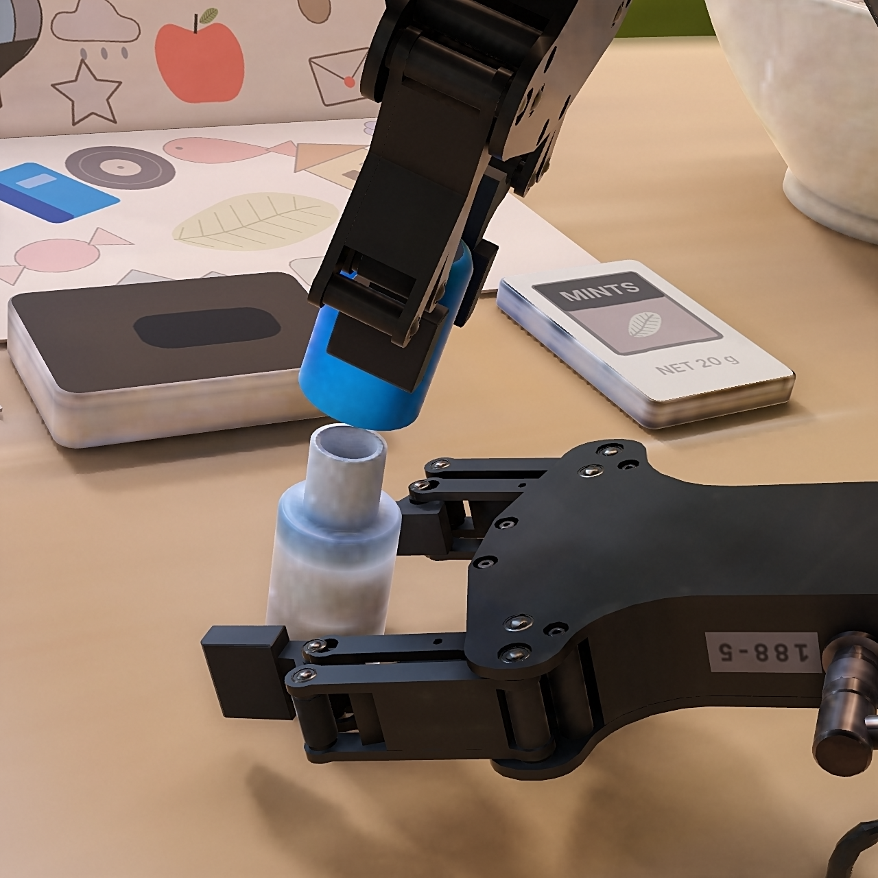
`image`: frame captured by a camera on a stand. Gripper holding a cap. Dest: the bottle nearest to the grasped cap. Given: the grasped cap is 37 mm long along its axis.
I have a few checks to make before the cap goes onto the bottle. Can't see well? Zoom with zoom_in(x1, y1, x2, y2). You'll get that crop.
zoom_in(270, 310, 440, 480)
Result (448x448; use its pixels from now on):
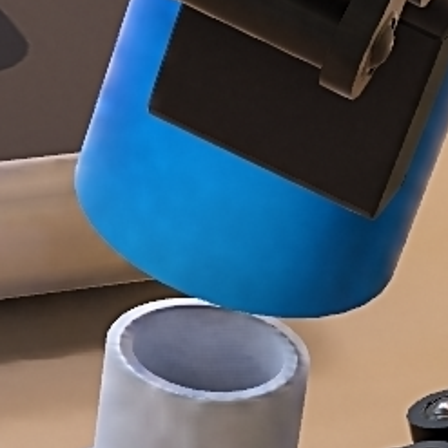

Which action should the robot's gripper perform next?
Swing the cap's tail end 10° left and 3° away from the camera, pivoting on its leading end. Shift the cap 0.8 mm left and 3.5 mm toward the camera. Then slide it straight on.
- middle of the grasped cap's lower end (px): (236, 215)
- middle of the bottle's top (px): (208, 350)
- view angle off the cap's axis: 58°
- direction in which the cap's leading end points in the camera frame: [-0.31, 0.78, 0.54]
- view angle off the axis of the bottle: 59°
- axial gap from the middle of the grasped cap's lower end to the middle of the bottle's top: 10.4 mm
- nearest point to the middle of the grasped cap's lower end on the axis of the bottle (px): (223, 236)
